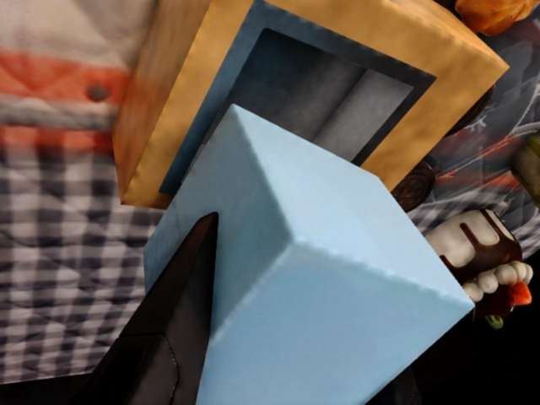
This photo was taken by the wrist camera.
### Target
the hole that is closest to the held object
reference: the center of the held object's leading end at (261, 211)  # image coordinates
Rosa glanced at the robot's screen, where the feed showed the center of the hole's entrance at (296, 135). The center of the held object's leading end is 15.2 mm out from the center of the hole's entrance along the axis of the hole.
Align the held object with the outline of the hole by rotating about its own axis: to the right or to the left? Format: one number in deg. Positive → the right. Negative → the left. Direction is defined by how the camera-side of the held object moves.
-7
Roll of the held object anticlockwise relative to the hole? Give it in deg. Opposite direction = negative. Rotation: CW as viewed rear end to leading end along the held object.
-7
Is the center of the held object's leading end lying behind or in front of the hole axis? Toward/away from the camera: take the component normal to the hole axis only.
behind
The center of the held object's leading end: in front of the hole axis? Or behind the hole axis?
behind
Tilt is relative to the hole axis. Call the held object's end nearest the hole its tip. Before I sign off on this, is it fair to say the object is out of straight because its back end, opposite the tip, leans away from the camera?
No
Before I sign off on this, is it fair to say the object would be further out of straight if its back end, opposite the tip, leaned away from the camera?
No
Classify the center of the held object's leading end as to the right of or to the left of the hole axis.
left
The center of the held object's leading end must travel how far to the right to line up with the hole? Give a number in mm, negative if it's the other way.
21.5
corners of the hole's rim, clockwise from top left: (264, 26), (414, 86), (316, 204), (179, 183)
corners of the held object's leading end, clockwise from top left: (232, 100), (377, 175), (282, 289), (140, 249)
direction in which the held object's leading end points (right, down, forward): [-0.25, -0.59, 0.77]
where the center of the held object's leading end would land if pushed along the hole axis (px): (250, 180)
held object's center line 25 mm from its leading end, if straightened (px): (284, 271)
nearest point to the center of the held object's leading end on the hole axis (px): (312, 166)
